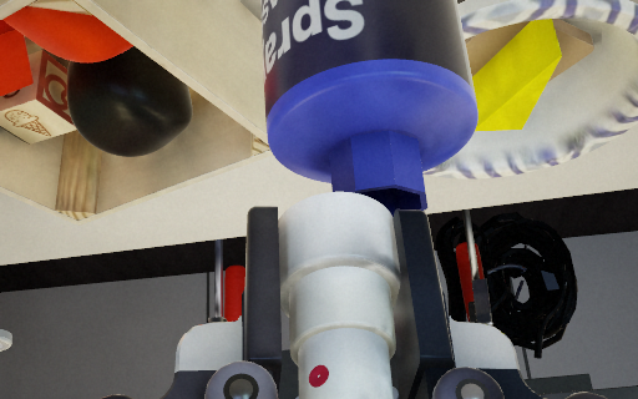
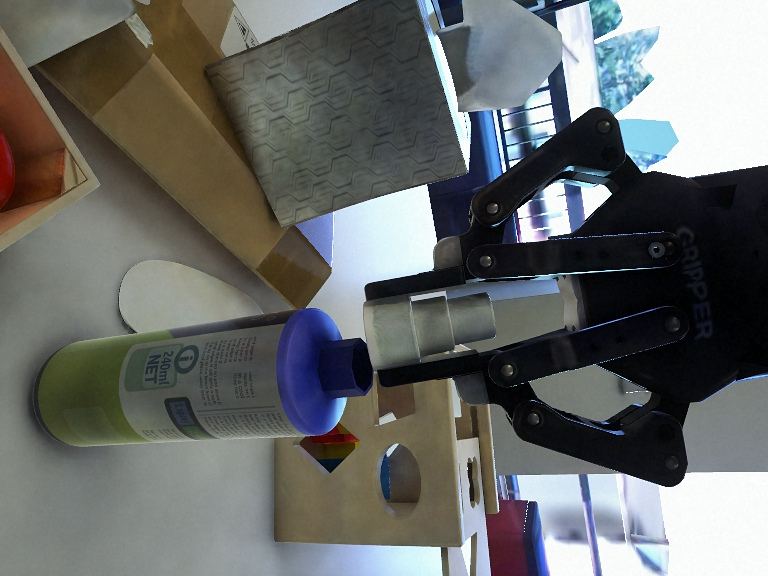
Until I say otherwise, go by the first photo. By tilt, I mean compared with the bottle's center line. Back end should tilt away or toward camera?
away
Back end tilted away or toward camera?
toward
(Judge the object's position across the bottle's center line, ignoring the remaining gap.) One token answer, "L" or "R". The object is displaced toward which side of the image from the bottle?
L
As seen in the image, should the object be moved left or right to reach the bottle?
Right
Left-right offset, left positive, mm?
11.1 mm
